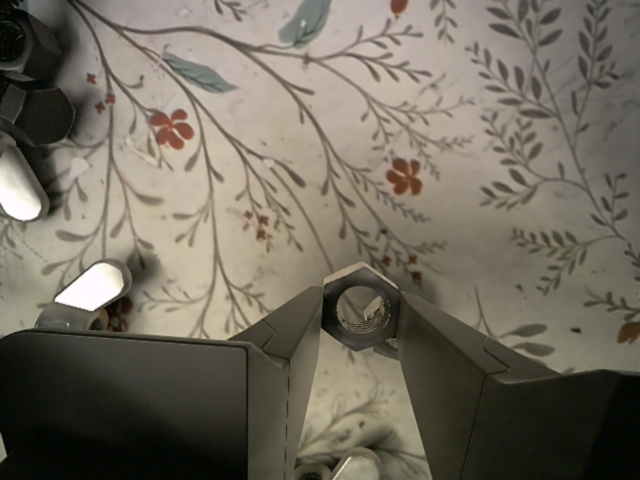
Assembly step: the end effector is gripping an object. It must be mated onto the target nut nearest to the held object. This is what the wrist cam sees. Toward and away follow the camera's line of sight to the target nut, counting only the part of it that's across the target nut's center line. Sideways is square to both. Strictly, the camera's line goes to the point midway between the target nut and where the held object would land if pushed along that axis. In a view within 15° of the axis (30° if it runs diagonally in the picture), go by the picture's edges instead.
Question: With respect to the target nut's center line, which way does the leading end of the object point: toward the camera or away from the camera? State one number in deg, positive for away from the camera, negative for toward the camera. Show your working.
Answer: If it were straight, the object would be seen about 16° from end-on
It's seen about 16° from end-on
Its back end leans 16 - 16 = 0°
So: 0

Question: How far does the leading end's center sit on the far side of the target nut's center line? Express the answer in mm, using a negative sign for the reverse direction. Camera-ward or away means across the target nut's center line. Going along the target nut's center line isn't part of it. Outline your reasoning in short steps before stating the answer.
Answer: Leading end at [357, 300], target nut at [401, 329]
Gap along the axis ≈ 10.1 mm
Pushed straight on, it lands at [354, 292]
Its miss has a component of 54.9 px toward the camera
Scale that way ≈ 2.74 px/mm
Offset = 54.9 / 2.74 = 20.0 mm
So: -20.0

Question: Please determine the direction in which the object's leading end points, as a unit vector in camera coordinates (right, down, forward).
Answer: [0.02, -0.10, 0.99]

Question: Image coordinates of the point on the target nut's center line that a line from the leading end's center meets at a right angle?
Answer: [408, 339]
